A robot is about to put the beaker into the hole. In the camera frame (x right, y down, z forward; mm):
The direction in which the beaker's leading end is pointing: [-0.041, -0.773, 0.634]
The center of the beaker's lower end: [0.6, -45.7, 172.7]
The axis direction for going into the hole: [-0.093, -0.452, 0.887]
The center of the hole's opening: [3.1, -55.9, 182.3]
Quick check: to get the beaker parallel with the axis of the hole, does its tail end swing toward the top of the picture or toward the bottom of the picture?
up

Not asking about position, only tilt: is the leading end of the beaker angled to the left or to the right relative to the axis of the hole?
right

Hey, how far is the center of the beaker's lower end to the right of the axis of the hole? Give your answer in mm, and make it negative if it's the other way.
-3.8

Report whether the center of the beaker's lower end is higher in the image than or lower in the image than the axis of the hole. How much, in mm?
4.7 mm lower
